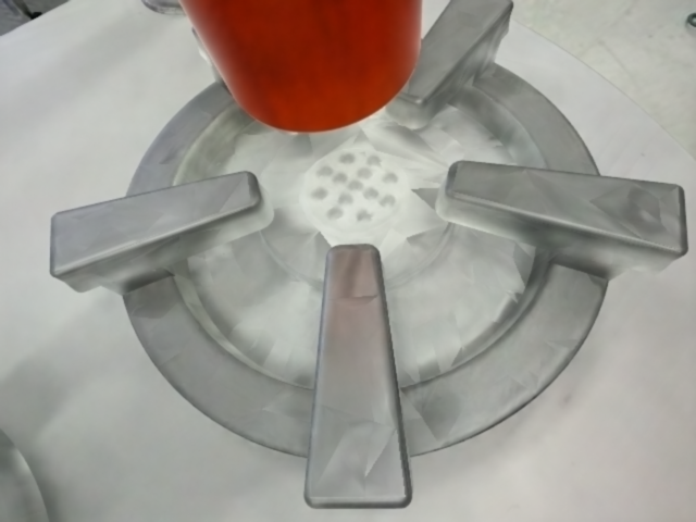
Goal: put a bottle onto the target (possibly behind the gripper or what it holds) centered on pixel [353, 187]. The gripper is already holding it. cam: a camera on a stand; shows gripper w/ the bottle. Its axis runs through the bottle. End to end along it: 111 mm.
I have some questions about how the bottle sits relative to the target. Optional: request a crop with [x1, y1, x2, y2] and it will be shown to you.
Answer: [190, 0, 590, 400]
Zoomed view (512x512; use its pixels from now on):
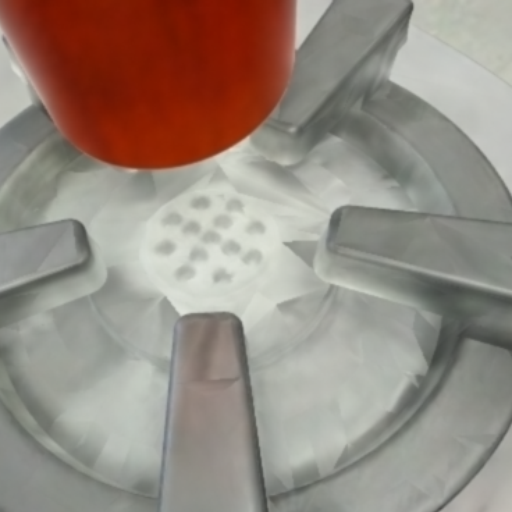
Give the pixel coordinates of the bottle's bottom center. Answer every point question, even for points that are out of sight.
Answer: [168, 71]
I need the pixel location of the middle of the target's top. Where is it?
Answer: [208, 239]
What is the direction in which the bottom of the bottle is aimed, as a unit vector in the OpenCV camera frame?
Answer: [0.14, 0.32, 0.94]
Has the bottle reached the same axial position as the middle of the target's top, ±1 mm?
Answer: No
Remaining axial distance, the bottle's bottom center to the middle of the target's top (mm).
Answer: 35.7 mm
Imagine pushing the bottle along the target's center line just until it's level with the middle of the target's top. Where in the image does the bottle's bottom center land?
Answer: [190, 225]
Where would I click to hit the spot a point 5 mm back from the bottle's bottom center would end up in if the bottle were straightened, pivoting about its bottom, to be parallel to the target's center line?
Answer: [163, 37]
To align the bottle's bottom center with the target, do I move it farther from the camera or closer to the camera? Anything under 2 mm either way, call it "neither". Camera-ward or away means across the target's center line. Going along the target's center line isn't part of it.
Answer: Closer
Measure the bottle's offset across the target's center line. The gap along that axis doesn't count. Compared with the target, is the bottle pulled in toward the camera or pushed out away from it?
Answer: Pushed out
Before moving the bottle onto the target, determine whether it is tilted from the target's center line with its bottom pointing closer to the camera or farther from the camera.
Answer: Farther
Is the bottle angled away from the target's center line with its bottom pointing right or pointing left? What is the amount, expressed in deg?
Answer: 4 degrees right
